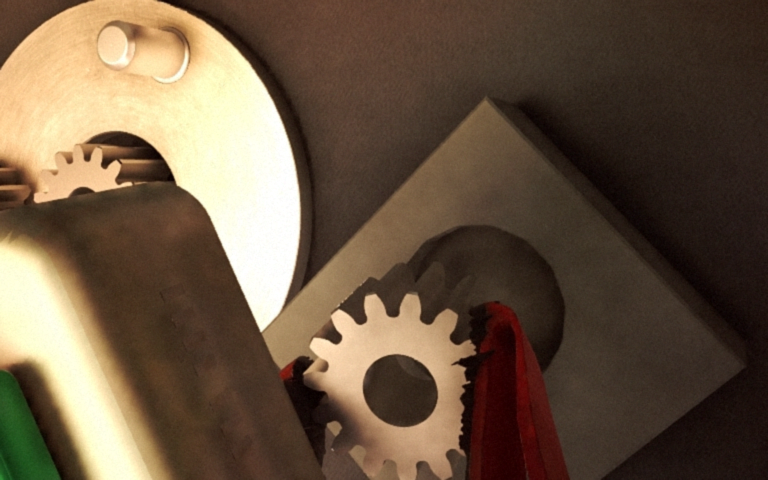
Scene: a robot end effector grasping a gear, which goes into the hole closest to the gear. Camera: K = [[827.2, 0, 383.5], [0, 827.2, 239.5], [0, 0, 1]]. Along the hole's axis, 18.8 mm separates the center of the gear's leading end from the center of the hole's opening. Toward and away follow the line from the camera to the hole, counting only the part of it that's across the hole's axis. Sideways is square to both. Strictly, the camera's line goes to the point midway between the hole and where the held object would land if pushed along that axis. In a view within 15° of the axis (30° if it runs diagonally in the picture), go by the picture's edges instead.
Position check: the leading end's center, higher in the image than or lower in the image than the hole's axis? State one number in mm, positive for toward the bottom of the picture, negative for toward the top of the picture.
1.4
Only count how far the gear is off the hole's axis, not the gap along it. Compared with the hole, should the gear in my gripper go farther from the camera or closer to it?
It should go closer to the camera.
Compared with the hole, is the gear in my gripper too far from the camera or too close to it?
It's too far from the camera.
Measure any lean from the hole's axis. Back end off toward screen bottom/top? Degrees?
Toward screen bottom, 10.4°
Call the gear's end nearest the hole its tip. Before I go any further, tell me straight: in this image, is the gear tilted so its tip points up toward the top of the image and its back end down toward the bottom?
Yes
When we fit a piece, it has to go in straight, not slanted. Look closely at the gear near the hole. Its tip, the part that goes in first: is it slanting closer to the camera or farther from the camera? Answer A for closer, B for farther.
B
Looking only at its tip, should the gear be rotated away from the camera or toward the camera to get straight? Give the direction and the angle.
Toward the camera, 2.3°
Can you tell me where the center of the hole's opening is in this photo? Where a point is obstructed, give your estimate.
(476, 311)
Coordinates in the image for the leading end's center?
(425, 348)
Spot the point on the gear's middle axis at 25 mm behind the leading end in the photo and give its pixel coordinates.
(400, 390)
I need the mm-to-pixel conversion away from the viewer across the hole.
3.8
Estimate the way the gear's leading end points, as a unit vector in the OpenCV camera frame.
[0.26, -0.21, 0.94]
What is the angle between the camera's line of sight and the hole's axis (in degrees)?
19.0°
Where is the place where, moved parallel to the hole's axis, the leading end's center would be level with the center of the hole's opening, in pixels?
(450, 333)
